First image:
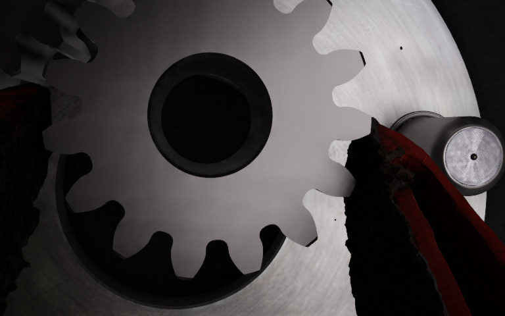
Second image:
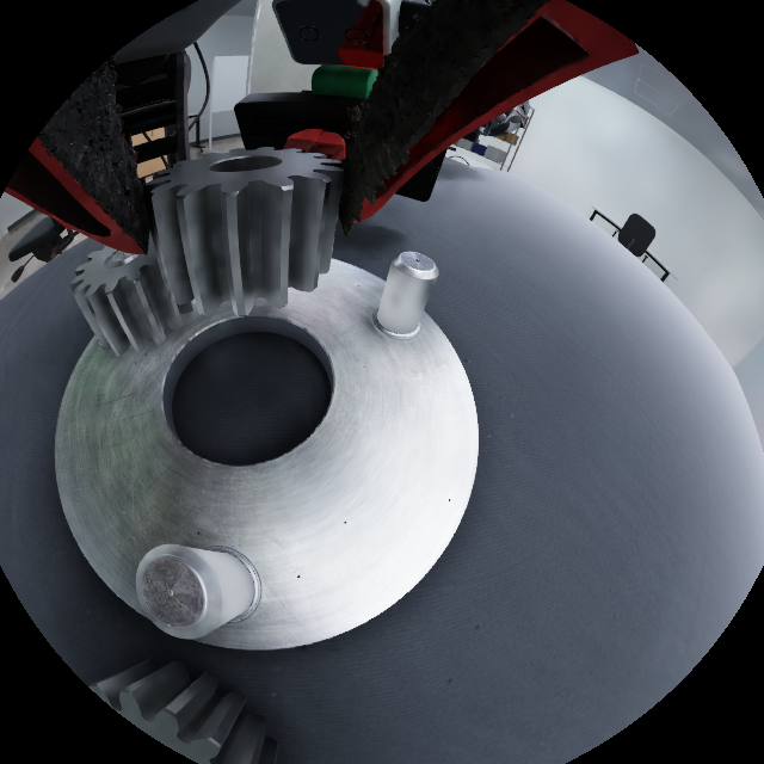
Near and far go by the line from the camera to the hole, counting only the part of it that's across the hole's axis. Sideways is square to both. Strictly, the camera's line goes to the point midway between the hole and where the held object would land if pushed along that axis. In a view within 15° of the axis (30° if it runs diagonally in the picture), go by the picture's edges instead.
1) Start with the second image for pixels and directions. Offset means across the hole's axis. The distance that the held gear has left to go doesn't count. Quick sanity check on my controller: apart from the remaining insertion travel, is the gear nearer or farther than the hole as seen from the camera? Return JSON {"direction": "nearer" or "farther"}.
{"direction": "farther"}
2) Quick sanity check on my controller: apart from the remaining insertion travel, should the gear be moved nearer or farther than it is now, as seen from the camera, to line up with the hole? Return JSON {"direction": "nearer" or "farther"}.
{"direction": "nearer"}
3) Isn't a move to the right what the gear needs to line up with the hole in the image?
No
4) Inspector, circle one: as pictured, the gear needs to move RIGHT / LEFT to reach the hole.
Left
